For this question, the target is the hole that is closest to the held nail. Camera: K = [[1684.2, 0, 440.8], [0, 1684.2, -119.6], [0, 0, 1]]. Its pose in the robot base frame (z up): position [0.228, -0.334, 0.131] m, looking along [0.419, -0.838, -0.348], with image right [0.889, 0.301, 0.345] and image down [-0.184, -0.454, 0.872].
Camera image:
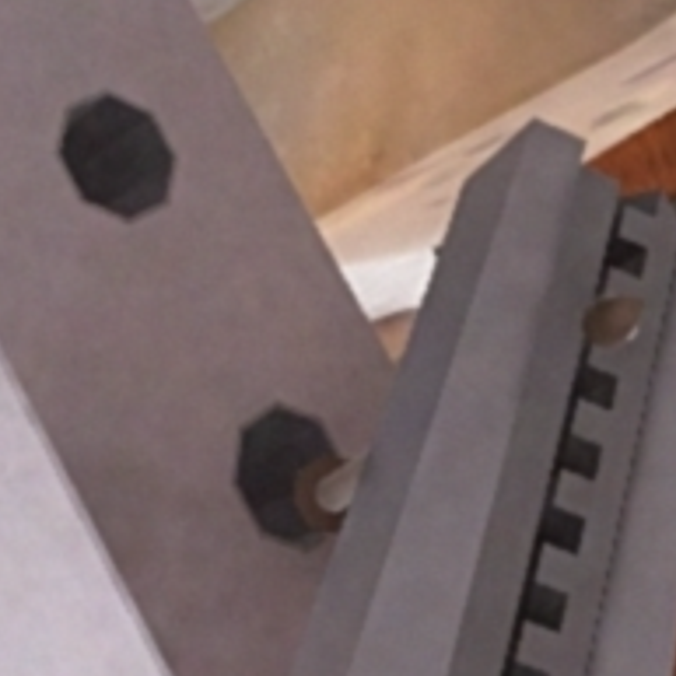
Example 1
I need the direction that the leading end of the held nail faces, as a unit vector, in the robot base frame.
[-0.04, -1.00, 0.01]
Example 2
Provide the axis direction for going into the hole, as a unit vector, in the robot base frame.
[-0.41, -0.91, 0.00]
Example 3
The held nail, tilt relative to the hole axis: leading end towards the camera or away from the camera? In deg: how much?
Away, 22 degrees
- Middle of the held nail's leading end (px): x=328, y=496
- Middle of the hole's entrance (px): x=291, y=475
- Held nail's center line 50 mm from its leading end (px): x=559, y=353
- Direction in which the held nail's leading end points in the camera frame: [-0.33, 0.47, 0.82]
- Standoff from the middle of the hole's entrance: 3.4 mm
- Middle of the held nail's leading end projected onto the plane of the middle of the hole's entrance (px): x=304, y=506
